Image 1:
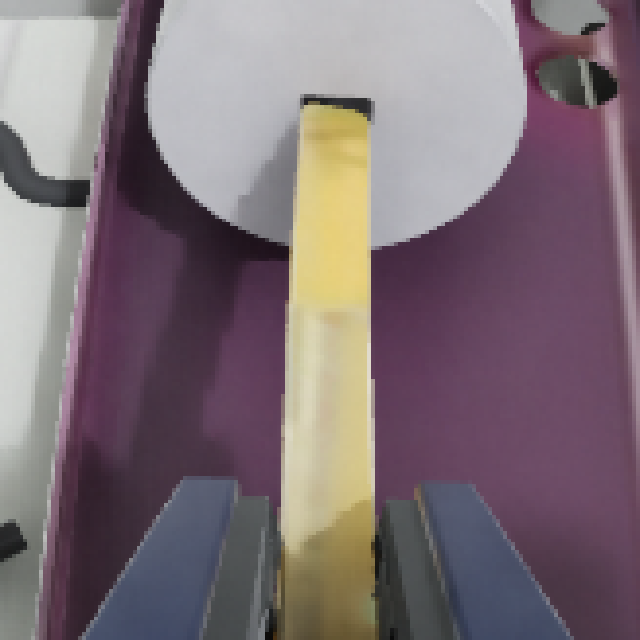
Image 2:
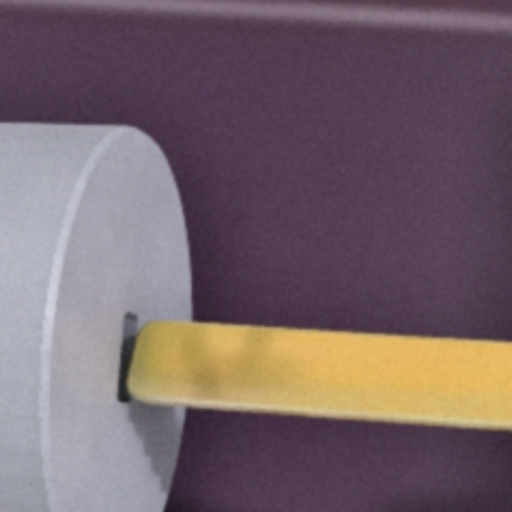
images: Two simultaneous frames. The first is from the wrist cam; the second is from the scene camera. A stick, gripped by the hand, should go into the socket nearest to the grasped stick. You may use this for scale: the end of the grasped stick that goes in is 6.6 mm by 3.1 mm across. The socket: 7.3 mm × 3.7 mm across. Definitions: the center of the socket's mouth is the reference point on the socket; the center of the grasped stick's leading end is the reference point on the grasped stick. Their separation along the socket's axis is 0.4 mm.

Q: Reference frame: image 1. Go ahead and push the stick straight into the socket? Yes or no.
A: No. Tilt the stick's rear end 7 deg away from the viewer, pivoting on its leading end. Roll it 6 deg anticlockwise, as seen from its rear end. Then push it straight in.
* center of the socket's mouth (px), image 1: (336, 111)
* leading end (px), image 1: (333, 117)
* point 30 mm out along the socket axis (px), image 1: (331, 315)
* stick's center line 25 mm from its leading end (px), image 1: (330, 256)
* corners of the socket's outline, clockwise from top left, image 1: (299, 94), (374, 98), (372, 128), (298, 124)
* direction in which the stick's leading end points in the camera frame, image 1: [0.00, -0.78, 0.63]
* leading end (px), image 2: (134, 362)
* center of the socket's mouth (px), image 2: (127, 357)
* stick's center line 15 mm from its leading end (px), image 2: (310, 372)
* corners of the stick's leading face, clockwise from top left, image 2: (132, 319), (145, 326), (135, 404), (122, 397)
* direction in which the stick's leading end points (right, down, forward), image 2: [-0.87, -0.04, 0.48]
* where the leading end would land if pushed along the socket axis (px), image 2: (128, 361)
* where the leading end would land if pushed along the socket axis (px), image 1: (333, 115)
